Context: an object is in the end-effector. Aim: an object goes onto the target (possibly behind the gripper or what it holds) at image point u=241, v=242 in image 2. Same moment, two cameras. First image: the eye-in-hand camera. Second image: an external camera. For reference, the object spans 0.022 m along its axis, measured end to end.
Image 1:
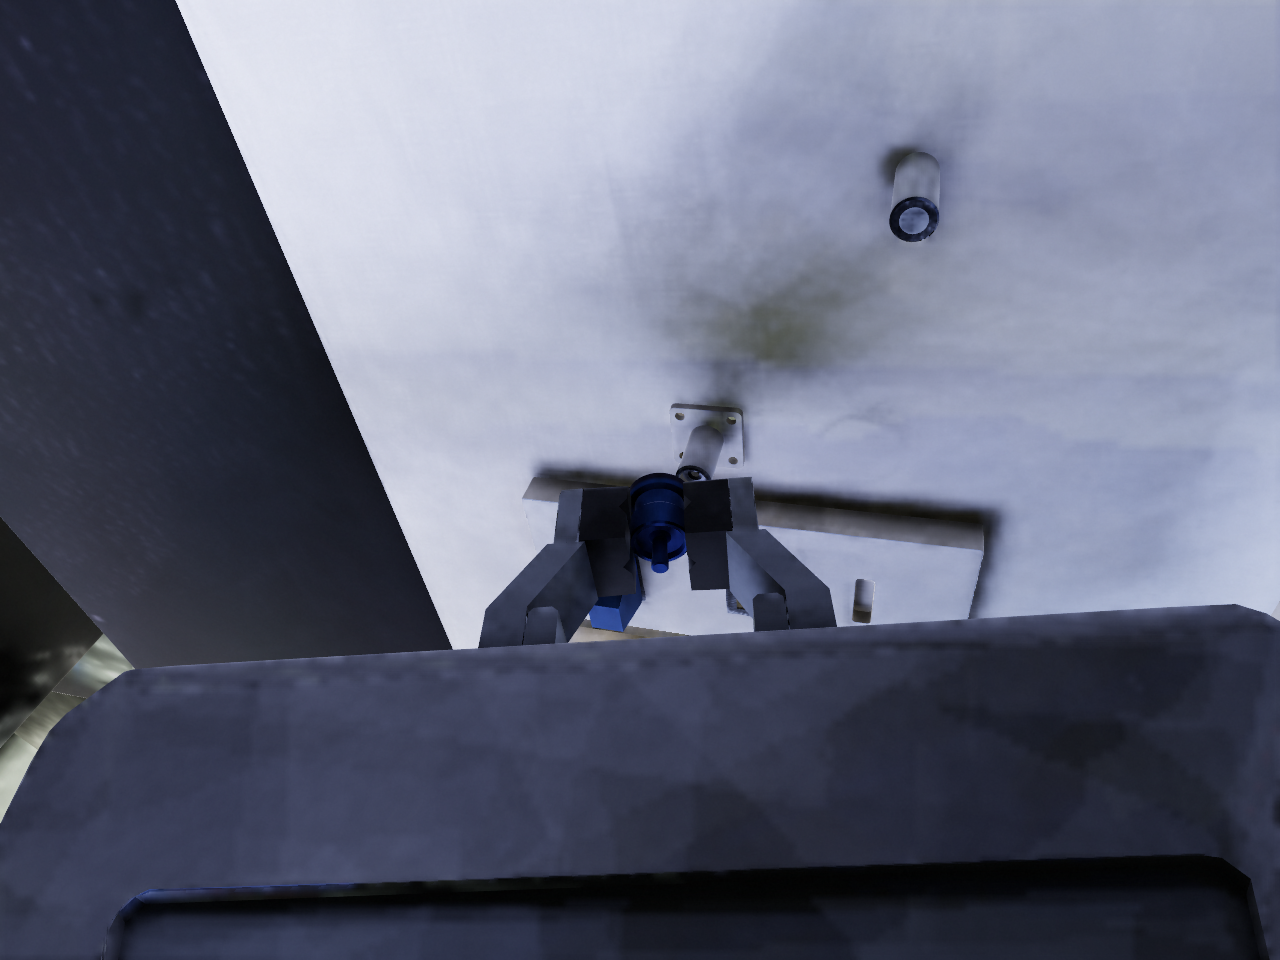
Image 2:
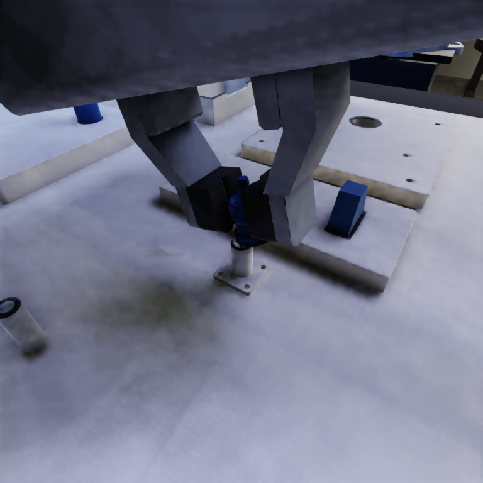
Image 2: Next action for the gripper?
Tilt the object's back end 12 degrees right and 9 degrees to the near side, pivoting on its leading end. Move the object 4.8 mm left and 3.9 mm to the far side. Then slide it straight on.
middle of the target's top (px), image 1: x=692, y=480
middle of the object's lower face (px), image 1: x=659, y=494
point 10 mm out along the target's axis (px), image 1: x=682, y=511
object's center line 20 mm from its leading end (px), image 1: x=660, y=561
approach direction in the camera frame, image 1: [0.26, -0.66, 0.70]
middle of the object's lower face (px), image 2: x=255, y=235
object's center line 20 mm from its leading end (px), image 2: x=243, y=183
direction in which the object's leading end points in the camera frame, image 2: [0.21, 0.83, 0.52]
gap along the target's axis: 6.4 mm
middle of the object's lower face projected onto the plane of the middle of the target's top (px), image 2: x=254, y=249
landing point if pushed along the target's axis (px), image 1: x=666, y=475
